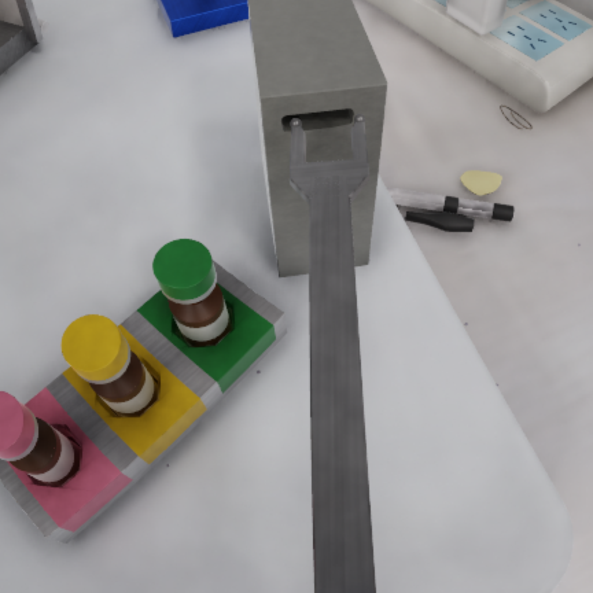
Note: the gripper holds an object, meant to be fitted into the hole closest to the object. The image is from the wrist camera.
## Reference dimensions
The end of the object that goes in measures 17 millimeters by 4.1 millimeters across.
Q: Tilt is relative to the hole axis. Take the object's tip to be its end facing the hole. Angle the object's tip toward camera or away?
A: toward
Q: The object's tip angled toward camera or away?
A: away
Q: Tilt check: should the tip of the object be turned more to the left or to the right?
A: left
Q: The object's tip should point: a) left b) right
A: a
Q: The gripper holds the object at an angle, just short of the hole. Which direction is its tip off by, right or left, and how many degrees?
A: Right, 9 degrees
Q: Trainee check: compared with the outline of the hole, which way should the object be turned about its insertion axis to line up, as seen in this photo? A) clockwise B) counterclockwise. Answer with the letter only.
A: A
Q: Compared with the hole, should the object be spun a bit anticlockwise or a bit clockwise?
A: clockwise
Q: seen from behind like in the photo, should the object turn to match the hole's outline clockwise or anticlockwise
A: clockwise
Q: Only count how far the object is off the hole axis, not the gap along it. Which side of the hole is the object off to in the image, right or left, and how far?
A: Right, 2.4 mm
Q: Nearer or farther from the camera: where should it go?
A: farther
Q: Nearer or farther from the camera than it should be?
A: nearer
